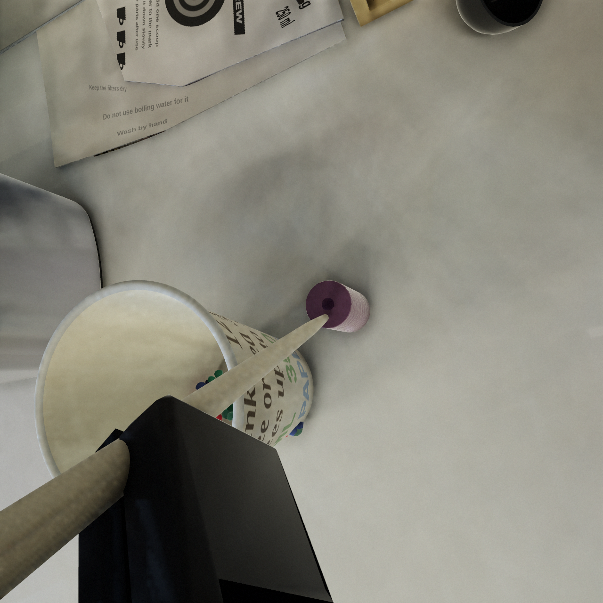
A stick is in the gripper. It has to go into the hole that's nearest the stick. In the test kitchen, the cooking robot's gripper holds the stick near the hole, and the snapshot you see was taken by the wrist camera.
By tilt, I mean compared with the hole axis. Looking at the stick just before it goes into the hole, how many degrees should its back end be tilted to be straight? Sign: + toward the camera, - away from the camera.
-13°
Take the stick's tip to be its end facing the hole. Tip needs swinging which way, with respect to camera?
Toward the camera.
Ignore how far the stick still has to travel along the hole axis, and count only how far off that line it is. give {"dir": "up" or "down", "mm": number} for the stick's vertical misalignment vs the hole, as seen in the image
{"dir": "down", "mm": 6}
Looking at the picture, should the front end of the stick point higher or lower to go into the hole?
lower
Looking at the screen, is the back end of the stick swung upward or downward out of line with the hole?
downward
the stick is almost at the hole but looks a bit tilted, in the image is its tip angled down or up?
its tip is angled up.
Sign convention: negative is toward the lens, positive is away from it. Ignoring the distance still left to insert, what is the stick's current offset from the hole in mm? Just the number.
-2
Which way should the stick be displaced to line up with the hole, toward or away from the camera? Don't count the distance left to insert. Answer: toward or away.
away
